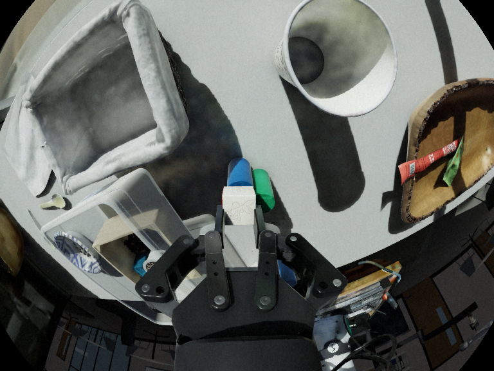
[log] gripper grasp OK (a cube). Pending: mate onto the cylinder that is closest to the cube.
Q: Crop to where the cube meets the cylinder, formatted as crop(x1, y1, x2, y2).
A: crop(180, 160, 280, 260)
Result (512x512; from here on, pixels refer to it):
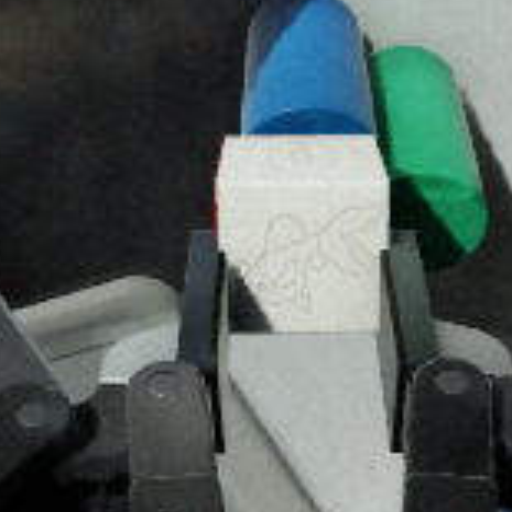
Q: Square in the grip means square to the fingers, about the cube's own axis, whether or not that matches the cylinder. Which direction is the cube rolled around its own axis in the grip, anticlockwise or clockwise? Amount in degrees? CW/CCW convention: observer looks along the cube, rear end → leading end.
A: 0 degrees
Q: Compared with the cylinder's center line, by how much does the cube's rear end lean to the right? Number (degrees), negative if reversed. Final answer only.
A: +1
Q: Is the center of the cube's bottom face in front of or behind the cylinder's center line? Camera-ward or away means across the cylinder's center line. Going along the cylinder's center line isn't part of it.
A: behind
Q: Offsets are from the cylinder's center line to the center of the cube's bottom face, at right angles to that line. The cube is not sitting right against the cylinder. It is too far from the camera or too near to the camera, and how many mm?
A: Too far from the camera, by 4 mm.
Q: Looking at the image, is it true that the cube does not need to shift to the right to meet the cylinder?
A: No
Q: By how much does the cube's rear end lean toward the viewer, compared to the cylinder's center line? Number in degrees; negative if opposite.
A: +17
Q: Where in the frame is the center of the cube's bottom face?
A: (300, 203)
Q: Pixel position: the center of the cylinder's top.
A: (310, 165)
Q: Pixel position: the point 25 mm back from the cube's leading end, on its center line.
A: (302, 250)
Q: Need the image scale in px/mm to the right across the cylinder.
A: 4.8
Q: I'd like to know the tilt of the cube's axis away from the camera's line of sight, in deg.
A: 20 degrees
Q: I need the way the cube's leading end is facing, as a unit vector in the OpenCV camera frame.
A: [-0.05, -0.27, 0.96]
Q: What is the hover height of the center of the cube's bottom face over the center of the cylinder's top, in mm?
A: 8 mm
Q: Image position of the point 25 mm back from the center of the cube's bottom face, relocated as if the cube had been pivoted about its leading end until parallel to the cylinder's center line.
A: (301, 283)
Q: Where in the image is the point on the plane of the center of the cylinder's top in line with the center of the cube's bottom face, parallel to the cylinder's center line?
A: (300, 182)
